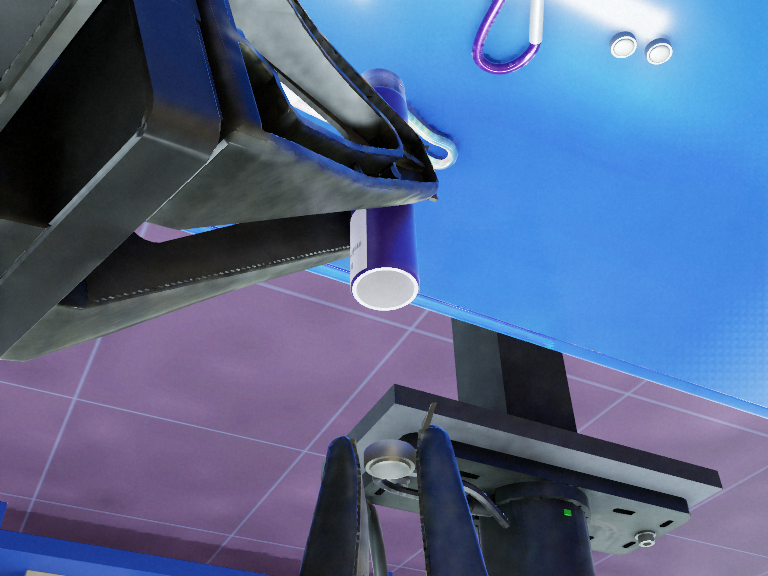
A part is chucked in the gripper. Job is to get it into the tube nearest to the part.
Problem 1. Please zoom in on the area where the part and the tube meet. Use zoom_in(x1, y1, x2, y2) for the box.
zoom_in(300, 230, 570, 500)
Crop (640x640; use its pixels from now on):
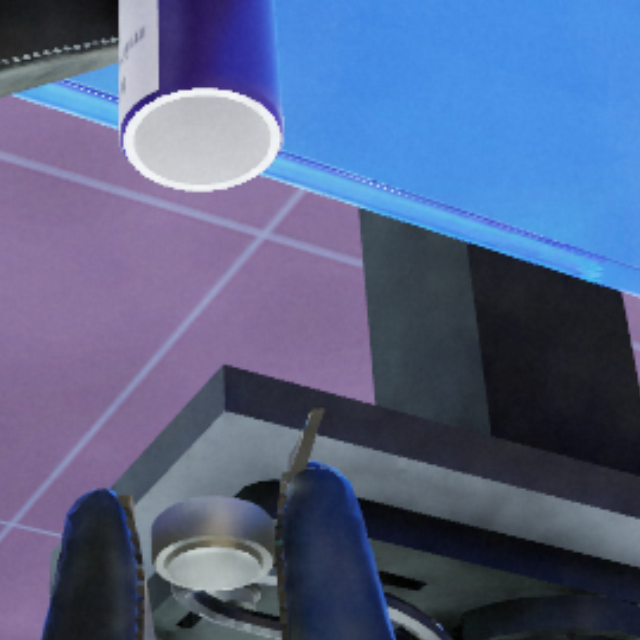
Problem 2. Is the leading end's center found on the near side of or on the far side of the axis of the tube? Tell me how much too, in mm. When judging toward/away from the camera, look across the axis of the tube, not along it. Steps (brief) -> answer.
Leading end at (213, 525), tube at (202, 140)
Gap along the axis ≈ 29.9 mm
Pushed straight in, it lands at (206, 193)
Its miss has a component of 52.9 px to the far side
Scale that way ≈ 7.98 px/mm
Offset = 52.9 / 7.98 = 6.6 mm
So: 6.6 mm to the far side
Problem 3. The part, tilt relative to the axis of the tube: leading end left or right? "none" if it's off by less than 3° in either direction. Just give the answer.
none
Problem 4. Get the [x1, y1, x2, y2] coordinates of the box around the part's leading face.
[151, 494, 274, 554]
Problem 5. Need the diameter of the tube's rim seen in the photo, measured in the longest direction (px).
137
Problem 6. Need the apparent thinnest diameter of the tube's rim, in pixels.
88
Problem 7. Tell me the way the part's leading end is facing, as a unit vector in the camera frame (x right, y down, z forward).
[-0.02, -0.77, 0.64]
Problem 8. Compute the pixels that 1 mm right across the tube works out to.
12.8
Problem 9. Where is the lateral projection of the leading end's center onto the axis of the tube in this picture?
(208, 477)
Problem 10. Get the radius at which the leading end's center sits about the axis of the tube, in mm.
6.6
